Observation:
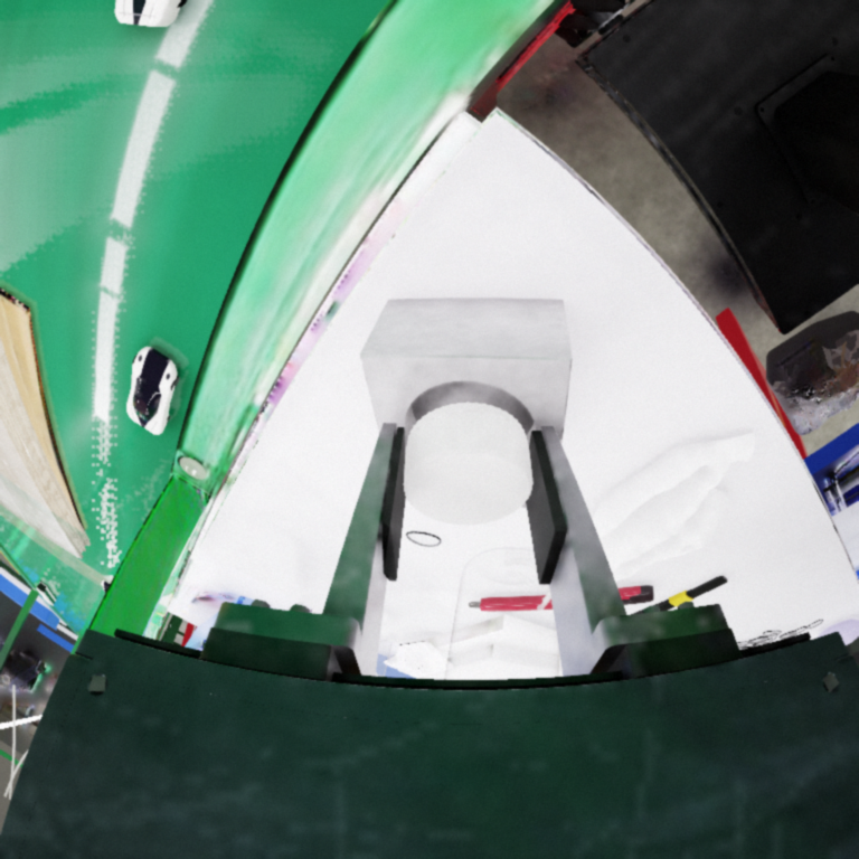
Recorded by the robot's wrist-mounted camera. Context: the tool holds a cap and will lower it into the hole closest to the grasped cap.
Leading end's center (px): x=467, y=445
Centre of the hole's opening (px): x=469, y=433
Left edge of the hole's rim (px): x=404, y=423
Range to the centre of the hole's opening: 14.4 cm
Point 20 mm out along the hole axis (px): x=462, y=481
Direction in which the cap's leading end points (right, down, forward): [0.03, -0.72, 0.69]
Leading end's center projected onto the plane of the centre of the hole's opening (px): x=468, y=438
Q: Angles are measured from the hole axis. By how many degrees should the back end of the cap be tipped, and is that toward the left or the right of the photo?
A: 8°, toward the left.
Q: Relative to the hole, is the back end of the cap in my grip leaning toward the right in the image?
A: Yes
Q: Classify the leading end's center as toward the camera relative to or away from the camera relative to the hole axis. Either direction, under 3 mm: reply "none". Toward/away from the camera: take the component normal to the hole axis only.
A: none
